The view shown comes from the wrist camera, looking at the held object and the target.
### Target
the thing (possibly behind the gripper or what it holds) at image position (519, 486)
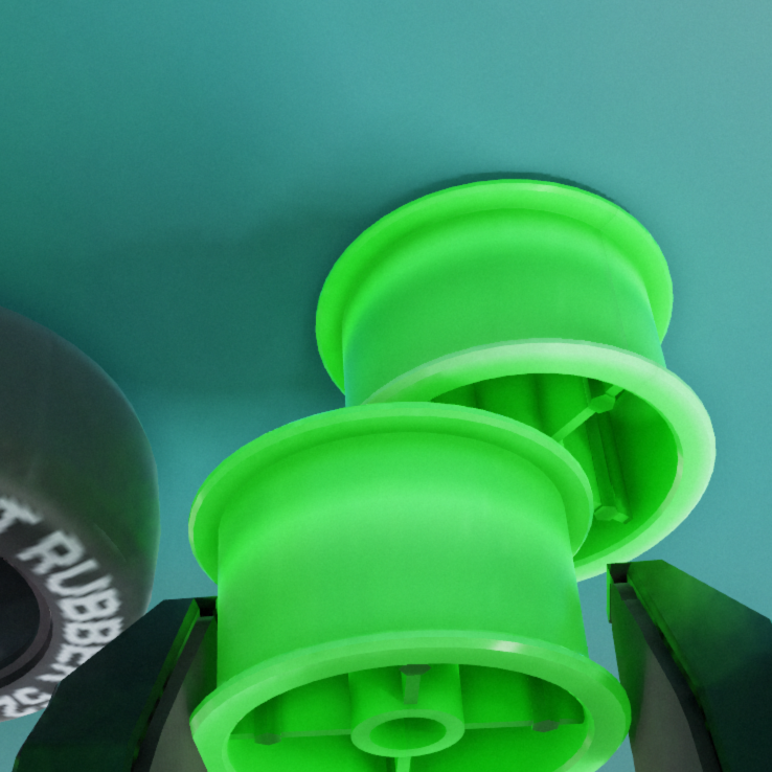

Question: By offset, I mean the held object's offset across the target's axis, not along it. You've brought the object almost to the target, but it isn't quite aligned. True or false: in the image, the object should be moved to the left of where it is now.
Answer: False
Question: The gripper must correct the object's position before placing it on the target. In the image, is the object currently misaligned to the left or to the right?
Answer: To the left
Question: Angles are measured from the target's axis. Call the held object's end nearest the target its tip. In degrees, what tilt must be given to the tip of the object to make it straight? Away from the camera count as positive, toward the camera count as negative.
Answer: +4°
